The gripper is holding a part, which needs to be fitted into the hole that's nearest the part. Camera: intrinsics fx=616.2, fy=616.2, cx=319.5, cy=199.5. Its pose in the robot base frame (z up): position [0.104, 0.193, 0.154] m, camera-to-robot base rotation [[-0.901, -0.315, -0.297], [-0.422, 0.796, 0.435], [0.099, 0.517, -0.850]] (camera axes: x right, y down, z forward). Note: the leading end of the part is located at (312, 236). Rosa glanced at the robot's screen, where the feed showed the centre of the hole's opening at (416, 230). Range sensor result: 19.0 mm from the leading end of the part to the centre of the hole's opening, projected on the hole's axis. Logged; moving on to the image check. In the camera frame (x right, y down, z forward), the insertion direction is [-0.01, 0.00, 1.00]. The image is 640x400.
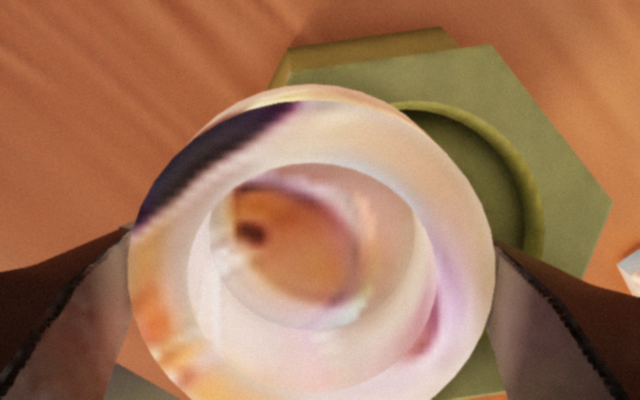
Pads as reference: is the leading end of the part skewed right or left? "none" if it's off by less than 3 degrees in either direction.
none
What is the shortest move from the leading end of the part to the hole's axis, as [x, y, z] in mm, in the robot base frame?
[-18.4, -8.5, 1.7]
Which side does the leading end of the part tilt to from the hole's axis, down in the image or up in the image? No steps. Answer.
up
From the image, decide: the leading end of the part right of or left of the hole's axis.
left
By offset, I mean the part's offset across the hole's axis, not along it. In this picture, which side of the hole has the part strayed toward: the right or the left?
It has strayed toward the left.
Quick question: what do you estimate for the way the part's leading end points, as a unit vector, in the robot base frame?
[-0.18, 0.20, -0.96]
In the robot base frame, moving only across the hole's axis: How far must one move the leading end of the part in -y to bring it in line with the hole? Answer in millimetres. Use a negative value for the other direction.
9
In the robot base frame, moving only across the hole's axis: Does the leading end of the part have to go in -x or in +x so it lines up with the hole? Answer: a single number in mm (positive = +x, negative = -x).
-18
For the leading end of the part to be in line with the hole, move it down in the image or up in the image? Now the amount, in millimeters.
0 mm
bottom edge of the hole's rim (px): (416, 360)
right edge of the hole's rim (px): (545, 230)
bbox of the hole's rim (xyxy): [286, 101, 544, 359]
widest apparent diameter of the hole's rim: 259 px
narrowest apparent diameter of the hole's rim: 256 px
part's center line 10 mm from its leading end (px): (312, 259)
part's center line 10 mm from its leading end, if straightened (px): (312, 240)
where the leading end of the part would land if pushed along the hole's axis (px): (312, 231)
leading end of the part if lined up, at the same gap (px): (435, 236)
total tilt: 17 degrees
